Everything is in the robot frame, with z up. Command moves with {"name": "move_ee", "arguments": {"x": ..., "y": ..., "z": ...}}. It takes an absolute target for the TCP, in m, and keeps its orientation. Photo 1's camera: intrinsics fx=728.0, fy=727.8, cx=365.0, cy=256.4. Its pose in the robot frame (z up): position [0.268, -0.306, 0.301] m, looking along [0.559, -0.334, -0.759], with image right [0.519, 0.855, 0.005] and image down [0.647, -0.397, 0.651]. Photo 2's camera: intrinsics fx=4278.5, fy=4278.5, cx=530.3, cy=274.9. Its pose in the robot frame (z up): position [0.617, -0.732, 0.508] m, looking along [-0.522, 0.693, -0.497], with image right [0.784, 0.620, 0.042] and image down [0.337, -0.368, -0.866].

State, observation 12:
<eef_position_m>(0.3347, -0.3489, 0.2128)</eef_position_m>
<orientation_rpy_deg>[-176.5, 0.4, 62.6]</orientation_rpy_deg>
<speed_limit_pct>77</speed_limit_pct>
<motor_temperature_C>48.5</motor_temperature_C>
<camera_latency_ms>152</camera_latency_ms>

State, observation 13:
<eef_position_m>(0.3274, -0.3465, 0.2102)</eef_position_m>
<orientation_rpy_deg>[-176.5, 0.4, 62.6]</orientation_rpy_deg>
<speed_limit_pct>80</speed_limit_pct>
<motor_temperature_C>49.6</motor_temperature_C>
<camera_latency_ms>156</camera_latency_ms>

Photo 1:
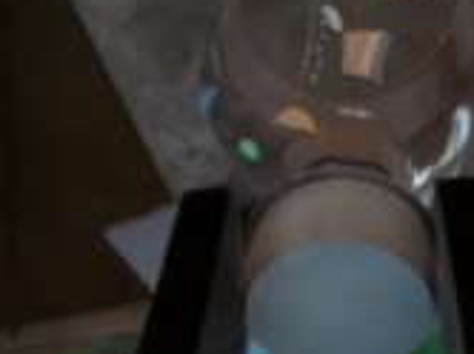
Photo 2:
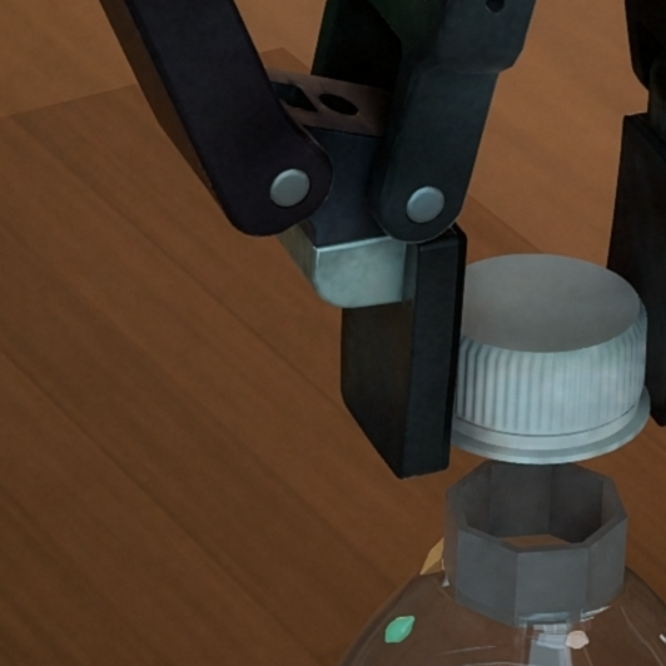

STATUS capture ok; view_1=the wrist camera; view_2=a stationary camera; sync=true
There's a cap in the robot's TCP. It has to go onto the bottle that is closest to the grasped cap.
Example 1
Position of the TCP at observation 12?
(0.3347, -0.3489, 0.2128)
